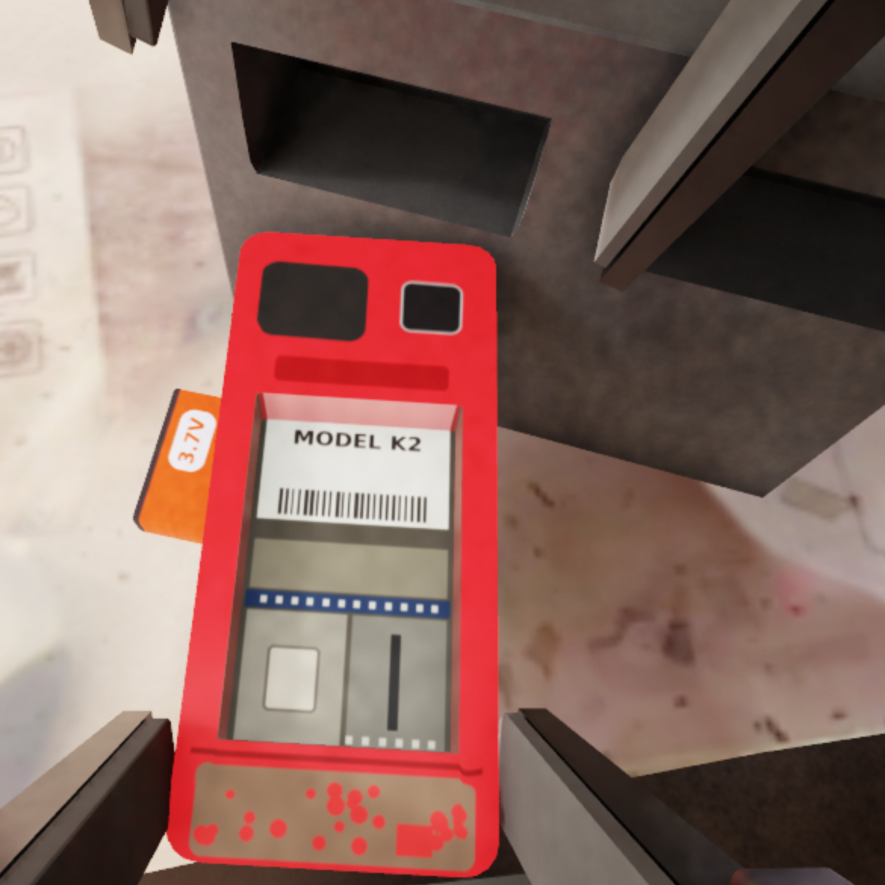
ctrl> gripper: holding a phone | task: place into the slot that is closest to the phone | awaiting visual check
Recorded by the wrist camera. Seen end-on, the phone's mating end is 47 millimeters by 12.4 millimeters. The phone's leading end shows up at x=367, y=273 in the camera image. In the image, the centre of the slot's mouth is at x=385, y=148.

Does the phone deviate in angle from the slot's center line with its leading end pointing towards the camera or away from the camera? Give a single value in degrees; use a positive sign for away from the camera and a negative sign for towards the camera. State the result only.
7
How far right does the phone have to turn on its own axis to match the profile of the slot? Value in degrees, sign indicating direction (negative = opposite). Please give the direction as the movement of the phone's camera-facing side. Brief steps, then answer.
Across its leading end, its midline runs from x=255, y=266 to x=479, y=281
Matched to the slot, that would run from x=256, y=267 to x=479, y=280
So it's rolled about 0°
Answer: 0
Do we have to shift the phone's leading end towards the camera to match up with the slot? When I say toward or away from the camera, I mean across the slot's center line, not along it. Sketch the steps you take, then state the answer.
Leading end at x=367, y=273, slot at x=385, y=148
Gap along the axis ≈ 6.7 mm
Pushed straight in, it lands at x=377, y=246
Its miss has a component of 88.2 px away from the camera
Scale that way ≈ 5.84 px/mm
Offset = 88.2 / 5.84 = 15.1 mm
Answer: Yes
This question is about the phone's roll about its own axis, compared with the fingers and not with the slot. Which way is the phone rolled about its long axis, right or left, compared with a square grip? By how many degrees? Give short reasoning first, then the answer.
Across its leading end, its midline runs from x=255, y=266 to x=479, y=281
Square in the fingers, that would run from x=255, y=266 to x=479, y=281
So it's rolled about 0°
Answer: 0°
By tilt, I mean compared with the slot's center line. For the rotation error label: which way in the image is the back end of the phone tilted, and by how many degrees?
Right, 12°
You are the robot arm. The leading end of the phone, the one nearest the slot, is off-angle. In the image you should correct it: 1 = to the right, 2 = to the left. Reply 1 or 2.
1
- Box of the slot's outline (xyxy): [230, 41, 552, 239]
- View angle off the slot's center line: 35°
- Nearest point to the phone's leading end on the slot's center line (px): x=374, y=178
